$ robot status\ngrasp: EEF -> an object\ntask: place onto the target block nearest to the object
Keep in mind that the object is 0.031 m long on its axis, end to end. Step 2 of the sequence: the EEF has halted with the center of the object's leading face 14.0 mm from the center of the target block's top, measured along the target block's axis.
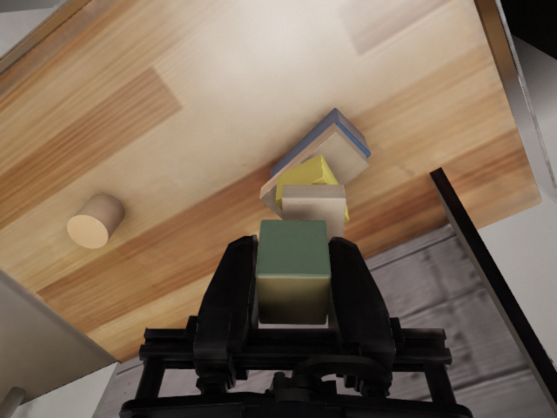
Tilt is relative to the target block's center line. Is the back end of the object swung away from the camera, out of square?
Yes
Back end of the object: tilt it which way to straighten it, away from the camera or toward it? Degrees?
Toward the camera, 9°
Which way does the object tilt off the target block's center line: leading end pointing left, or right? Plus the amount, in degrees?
Left, 1°
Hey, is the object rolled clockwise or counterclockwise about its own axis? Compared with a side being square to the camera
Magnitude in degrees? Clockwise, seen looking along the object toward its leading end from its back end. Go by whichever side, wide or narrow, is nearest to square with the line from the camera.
0°
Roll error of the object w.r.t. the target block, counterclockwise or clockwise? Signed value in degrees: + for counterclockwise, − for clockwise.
-1
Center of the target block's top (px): (313, 226)
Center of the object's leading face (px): (292, 244)
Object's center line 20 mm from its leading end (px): (292, 280)
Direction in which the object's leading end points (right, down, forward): [0.03, -0.64, 0.77]
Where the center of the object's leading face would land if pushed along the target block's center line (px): (293, 226)
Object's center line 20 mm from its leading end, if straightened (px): (292, 274)
